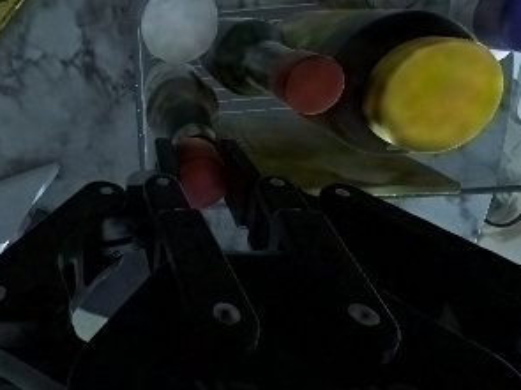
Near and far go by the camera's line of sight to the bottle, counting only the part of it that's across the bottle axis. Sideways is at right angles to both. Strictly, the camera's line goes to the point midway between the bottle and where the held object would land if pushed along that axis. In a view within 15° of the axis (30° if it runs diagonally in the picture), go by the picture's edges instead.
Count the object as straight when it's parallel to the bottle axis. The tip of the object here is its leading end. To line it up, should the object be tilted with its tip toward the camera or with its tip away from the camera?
Tilt it 6° with its tip away from the camera.

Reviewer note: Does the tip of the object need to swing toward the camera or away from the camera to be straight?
The tip needs to swing 6° away from the camera.

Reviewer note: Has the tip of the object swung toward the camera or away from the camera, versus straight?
The tip has swung 6° toward the camera.

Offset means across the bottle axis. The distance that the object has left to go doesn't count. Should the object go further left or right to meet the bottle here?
right

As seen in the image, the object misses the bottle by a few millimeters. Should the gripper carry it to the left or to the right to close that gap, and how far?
To the right, 4.2 mm
